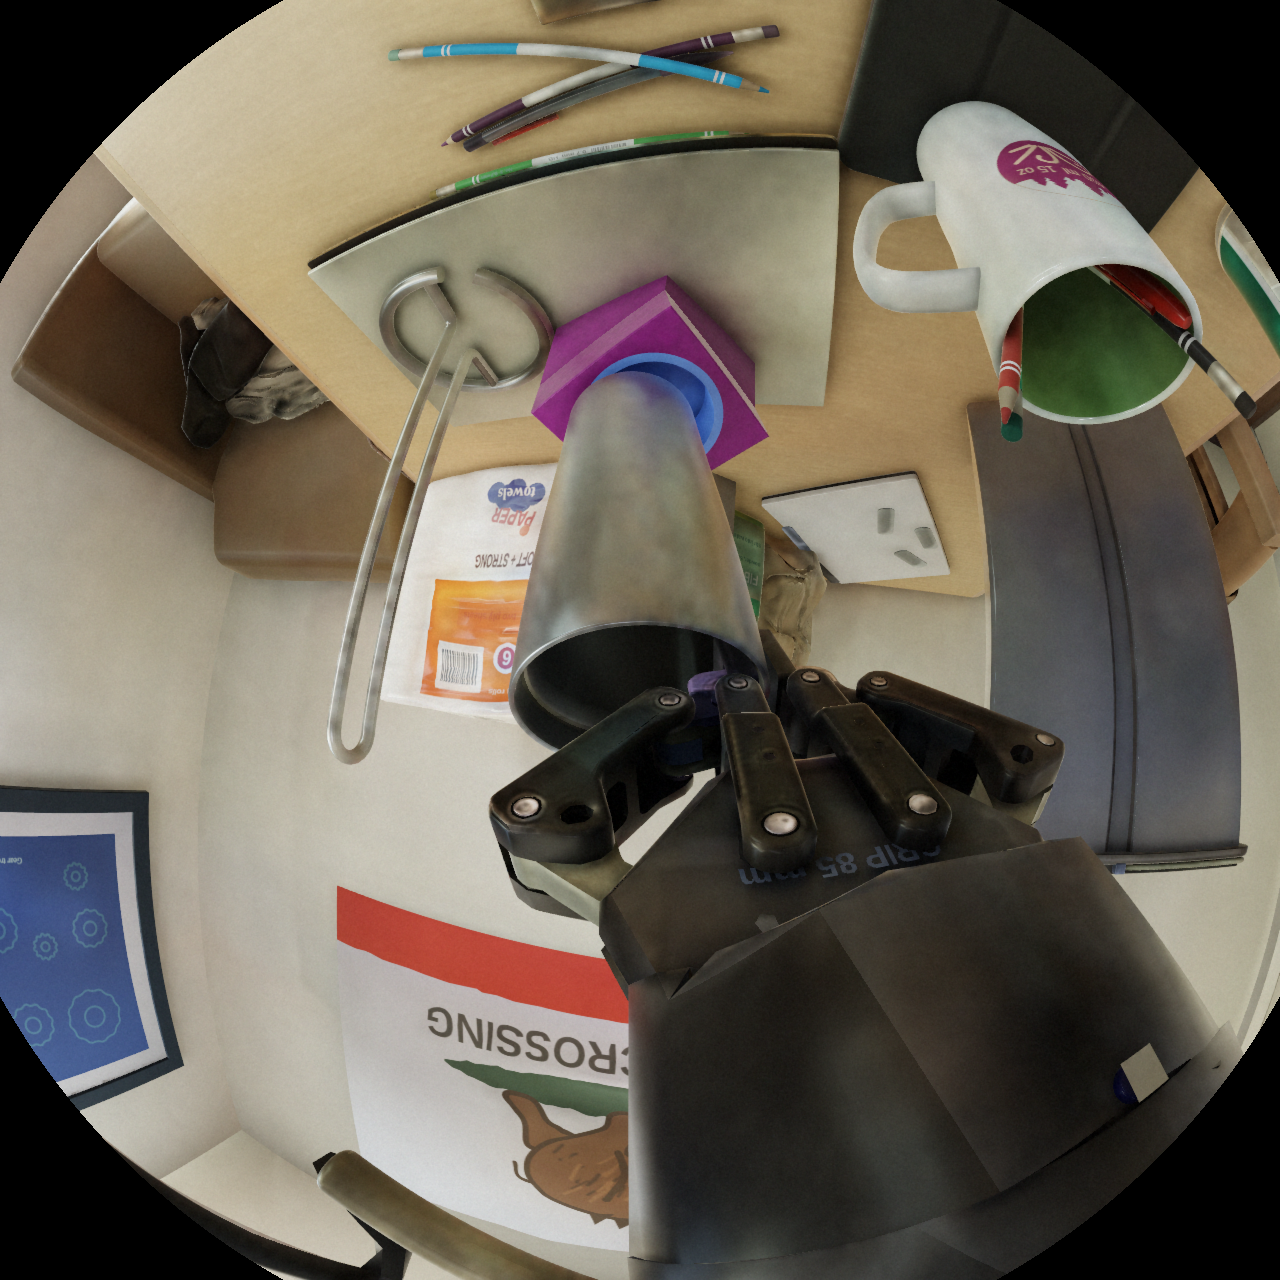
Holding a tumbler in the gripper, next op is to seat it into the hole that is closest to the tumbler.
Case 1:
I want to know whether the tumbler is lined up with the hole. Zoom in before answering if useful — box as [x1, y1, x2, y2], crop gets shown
[290, 270, 820, 800]
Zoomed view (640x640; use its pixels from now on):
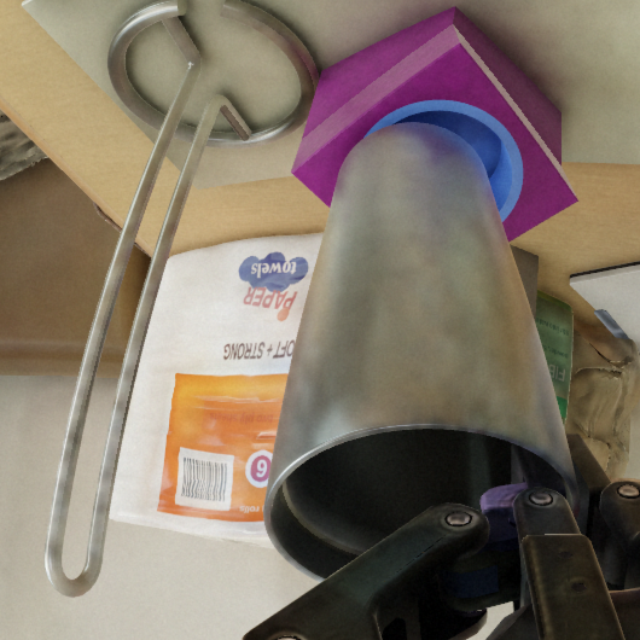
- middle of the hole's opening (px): [437, 179]
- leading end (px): [412, 190]
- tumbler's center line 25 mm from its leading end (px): [413, 214]
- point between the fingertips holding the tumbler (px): [546, 463]
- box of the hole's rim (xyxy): [362, 111, 512, 240]
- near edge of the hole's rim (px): [432, 110]
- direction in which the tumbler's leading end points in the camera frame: [-0.03, -0.76, 0.65]
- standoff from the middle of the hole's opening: 11.4 mm
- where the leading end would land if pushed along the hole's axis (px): [412, 180]
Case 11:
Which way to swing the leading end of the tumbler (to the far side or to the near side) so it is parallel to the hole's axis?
near side
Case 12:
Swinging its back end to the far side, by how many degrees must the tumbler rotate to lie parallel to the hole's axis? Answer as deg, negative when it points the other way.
2
